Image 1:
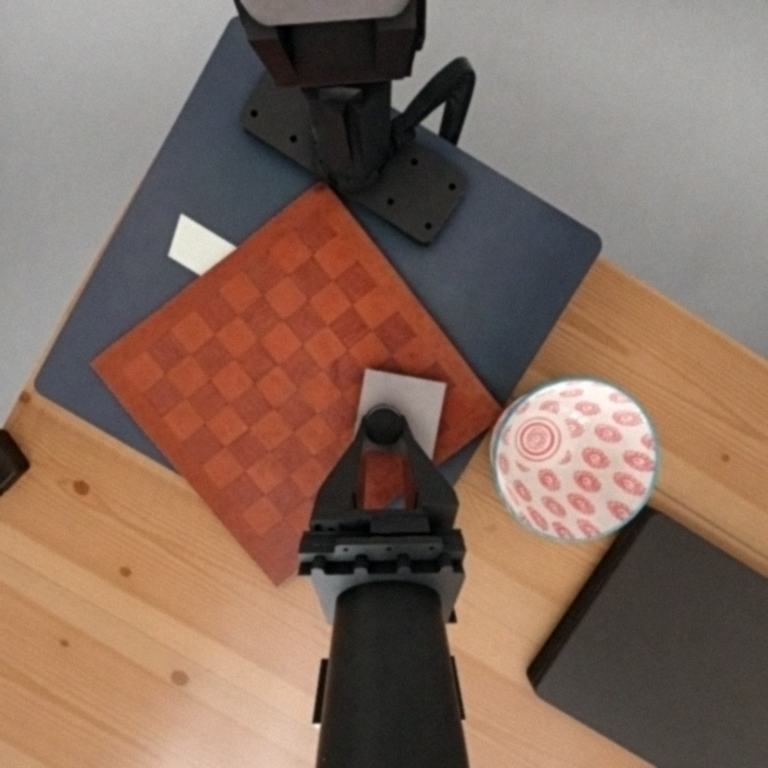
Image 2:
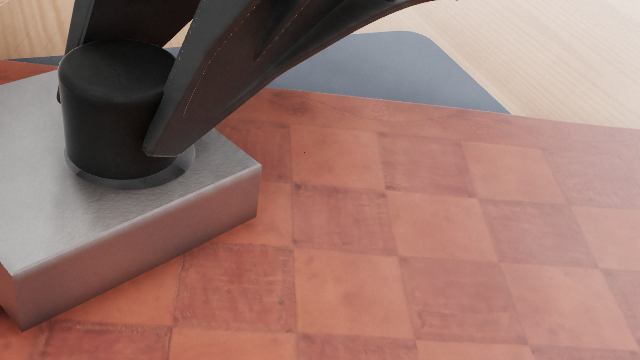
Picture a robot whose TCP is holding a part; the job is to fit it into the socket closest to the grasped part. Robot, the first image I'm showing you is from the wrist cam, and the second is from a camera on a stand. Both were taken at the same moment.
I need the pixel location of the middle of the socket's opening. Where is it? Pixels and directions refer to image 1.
(383, 423)
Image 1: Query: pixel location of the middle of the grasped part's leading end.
(383, 421)
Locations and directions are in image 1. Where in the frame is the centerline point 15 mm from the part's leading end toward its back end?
(383, 425)
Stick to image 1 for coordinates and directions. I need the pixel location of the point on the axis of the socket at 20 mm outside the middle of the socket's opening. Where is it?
(383, 428)
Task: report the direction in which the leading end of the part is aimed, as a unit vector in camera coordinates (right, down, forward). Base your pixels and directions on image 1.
[0.00, -0.04, 1.00]
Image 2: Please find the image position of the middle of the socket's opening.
(131, 150)
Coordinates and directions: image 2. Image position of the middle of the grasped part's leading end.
(124, 146)
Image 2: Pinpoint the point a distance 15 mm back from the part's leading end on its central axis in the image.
(122, 97)
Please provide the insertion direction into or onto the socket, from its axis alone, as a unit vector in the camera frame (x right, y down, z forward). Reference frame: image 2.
[-0.14, 0.78, 0.60]
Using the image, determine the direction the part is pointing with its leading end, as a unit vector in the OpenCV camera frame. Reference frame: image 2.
[-0.14, 0.78, 0.61]
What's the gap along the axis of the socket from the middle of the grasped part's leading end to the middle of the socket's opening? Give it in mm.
2.0 mm
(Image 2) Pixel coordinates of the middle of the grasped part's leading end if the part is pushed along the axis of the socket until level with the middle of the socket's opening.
(124, 152)
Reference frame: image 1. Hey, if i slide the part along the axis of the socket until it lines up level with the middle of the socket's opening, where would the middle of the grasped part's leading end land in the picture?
(383, 421)
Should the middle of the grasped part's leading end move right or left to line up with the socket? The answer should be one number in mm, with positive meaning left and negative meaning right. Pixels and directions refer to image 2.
-1.6
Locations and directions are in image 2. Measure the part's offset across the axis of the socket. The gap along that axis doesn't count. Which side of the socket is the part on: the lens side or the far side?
the lens side
